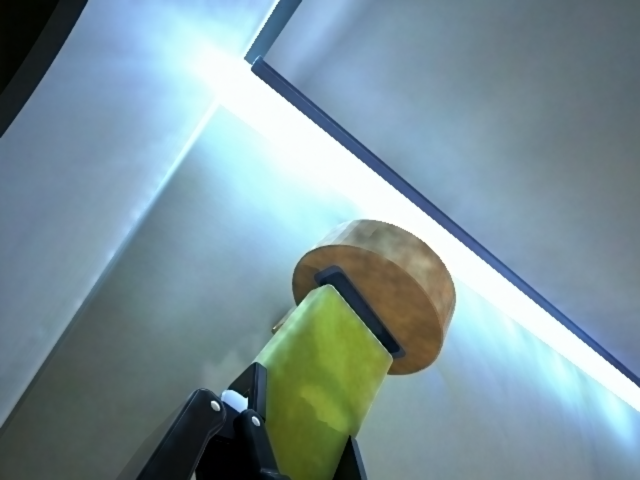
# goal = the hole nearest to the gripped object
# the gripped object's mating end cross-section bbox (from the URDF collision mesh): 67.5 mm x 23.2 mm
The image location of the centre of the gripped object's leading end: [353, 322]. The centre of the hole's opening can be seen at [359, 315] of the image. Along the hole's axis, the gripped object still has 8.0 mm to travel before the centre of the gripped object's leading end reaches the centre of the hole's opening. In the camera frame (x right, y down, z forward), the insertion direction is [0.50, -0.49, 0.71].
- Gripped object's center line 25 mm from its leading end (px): [334, 352]
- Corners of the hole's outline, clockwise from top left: [317, 280], [340, 269], [402, 351], [375, 356]
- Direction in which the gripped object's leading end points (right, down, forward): [0.52, -0.55, 0.65]
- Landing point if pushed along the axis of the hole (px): [358, 314]
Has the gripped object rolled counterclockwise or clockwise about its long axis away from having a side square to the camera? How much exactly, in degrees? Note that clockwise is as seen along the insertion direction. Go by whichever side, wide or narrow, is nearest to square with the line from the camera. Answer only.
27.2° clockwise
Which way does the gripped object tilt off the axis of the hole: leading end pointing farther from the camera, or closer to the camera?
Closer
